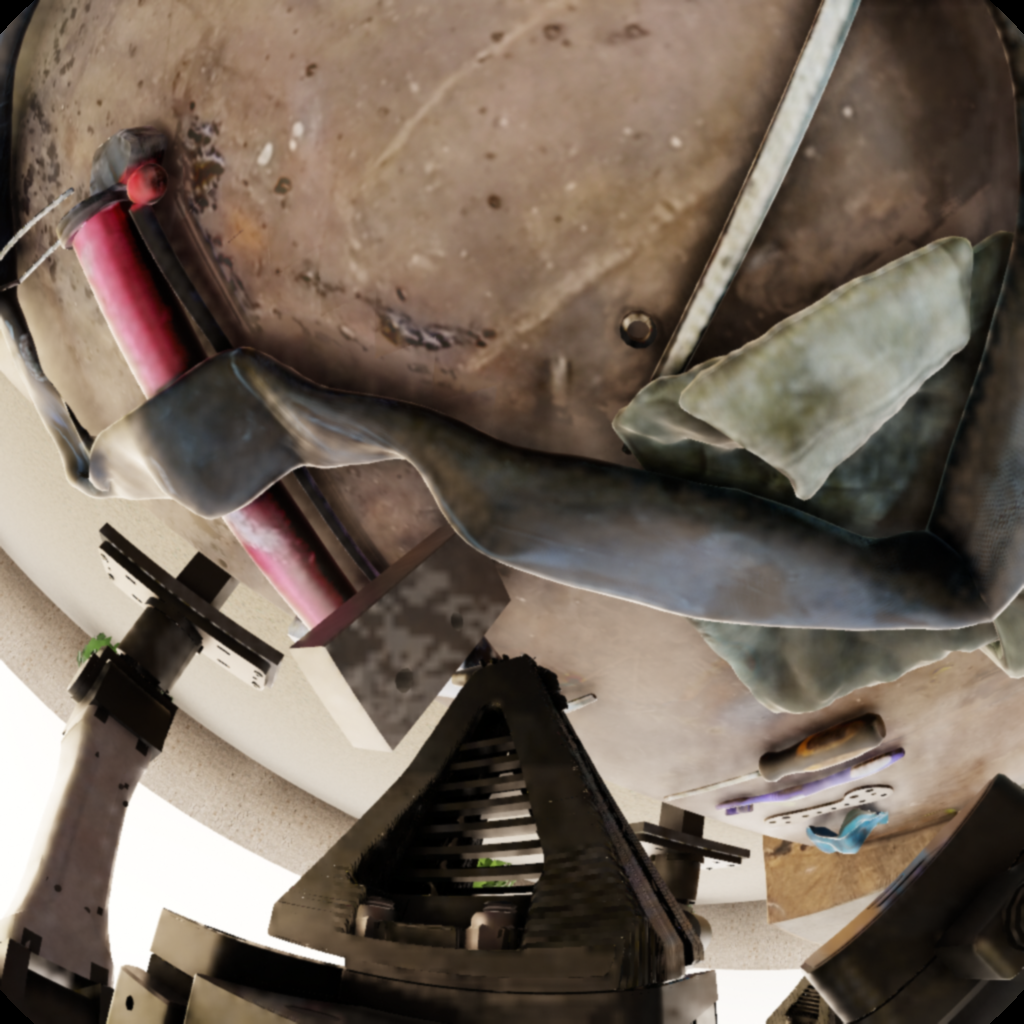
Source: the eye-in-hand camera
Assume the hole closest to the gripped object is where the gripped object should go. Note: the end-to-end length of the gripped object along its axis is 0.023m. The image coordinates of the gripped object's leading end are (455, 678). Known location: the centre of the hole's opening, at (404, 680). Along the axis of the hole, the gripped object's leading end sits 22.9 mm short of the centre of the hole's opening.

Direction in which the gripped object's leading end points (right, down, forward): [-0.83, 0.26, 0.49]
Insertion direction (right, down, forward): [-0.83, 0.24, 0.50]
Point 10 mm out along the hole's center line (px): (428, 679)
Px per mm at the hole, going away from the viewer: 2.3
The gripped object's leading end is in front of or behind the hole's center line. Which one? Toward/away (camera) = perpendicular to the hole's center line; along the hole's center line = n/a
In front
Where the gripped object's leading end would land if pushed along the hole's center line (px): (396, 680)
